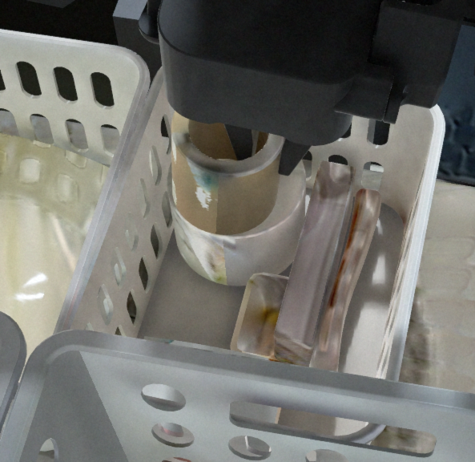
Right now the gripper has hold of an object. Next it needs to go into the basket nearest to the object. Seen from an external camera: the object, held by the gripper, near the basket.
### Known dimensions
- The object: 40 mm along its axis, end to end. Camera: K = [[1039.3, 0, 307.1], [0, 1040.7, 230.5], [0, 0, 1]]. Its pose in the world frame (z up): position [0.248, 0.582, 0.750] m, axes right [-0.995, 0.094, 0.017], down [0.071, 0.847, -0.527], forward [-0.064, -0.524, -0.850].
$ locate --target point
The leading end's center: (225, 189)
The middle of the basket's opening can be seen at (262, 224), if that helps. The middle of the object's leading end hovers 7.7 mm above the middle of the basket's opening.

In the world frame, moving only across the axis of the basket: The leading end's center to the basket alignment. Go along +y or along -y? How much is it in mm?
+y, 12 mm
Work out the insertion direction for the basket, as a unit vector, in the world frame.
[0.00, 0.00, -1.00]
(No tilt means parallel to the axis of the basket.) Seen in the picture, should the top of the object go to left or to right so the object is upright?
left
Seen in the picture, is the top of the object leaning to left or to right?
right
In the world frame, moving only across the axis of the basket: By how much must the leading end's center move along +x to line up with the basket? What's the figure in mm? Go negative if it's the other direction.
-13
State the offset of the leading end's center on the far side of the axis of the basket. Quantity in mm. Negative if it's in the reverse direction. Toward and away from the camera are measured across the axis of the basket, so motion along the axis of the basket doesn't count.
12
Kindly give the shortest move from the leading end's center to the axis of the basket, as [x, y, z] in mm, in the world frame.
[-13.1, 12.0, 0.0]
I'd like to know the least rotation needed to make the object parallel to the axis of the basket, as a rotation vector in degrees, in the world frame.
[2, 5, 0]
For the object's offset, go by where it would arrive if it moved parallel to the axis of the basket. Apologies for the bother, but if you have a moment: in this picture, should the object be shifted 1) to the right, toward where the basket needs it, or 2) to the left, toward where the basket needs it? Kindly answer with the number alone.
1
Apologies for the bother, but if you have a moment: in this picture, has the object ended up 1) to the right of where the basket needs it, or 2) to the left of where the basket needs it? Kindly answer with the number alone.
2
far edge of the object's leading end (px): (222, 146)
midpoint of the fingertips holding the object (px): (269, 162)
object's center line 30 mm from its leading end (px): (228, 144)
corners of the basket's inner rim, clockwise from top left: (173, 49), (441, 98), (373, 445), (48, 374)
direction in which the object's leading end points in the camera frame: [-0.10, 0.50, 0.86]
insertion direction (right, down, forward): [-0.02, 0.53, 0.85]
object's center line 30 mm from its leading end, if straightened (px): (220, 142)
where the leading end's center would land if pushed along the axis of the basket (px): (226, 200)
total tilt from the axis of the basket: 5 degrees
